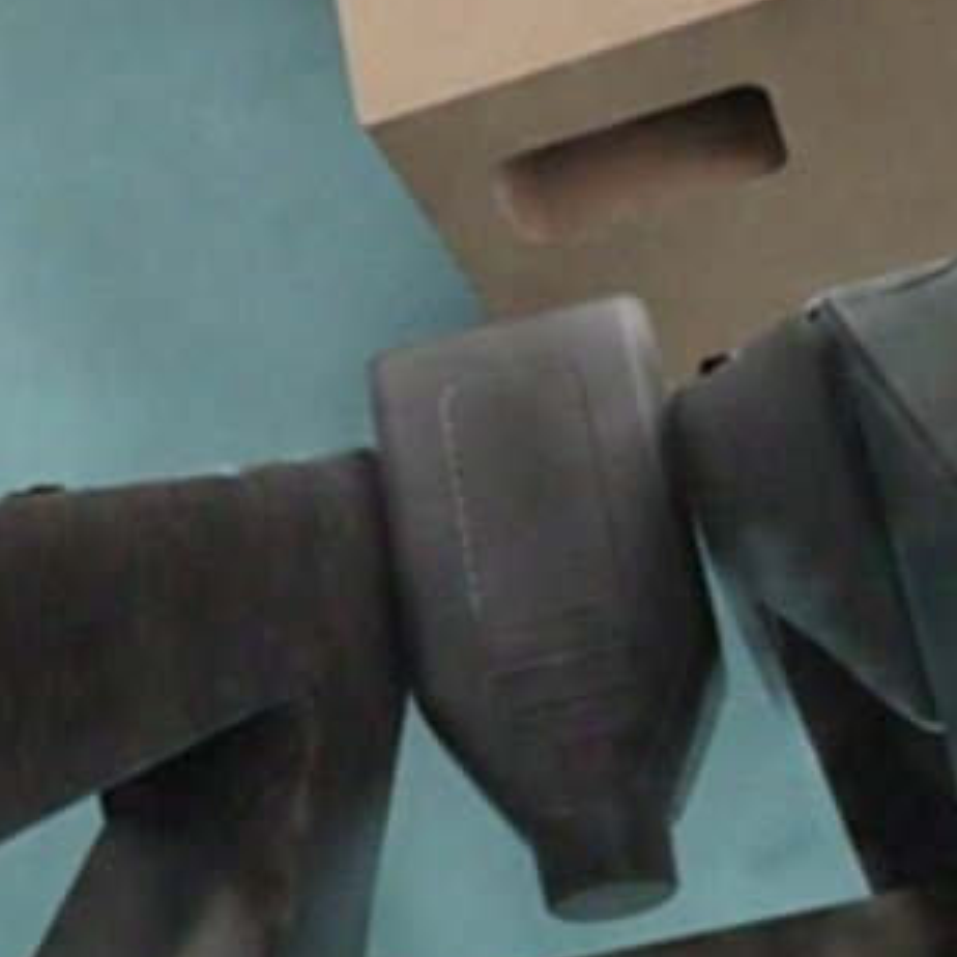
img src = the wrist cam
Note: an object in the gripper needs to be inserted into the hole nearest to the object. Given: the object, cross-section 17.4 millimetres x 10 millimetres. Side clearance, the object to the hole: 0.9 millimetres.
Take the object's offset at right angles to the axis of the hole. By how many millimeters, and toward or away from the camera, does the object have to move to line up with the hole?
5.7 mm away from the camera.
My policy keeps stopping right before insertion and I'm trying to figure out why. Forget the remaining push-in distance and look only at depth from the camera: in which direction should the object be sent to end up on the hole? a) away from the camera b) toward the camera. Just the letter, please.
a
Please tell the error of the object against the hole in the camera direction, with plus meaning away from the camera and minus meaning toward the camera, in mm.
-5.7 mm
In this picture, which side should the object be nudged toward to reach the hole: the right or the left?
It should be nudged toward the right.
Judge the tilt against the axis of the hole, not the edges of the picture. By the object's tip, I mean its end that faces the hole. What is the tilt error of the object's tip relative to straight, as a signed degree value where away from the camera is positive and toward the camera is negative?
+4°
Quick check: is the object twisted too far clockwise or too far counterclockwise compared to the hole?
clockwise
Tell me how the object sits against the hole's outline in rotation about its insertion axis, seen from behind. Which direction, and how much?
Clockwise, 7 degrees
